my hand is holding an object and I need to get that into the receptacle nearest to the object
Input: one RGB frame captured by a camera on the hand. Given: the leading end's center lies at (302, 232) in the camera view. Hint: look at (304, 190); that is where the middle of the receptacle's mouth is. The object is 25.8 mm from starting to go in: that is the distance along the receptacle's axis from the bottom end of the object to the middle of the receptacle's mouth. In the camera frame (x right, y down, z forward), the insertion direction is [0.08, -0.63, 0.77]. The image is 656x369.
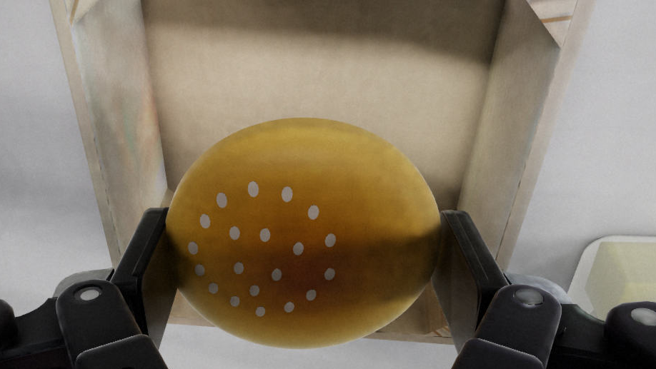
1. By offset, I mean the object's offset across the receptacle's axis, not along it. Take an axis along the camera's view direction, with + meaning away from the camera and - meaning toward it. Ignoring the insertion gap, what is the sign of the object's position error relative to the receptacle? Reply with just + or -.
-
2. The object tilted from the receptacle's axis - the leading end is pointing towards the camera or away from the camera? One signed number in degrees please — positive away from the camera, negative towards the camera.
+4
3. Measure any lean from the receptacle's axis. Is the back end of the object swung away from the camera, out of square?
No
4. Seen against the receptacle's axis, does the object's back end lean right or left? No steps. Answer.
right
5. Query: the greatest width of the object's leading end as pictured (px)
262 px
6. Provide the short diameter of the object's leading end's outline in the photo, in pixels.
209 px
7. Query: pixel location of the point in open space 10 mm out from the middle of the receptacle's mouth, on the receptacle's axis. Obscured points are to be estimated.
(302, 212)
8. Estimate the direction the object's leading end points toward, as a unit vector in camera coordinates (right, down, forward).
[0.00, -0.57, 0.82]
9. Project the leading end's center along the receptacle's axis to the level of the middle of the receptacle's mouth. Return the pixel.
(308, 174)
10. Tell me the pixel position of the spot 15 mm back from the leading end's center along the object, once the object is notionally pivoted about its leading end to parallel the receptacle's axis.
(297, 274)
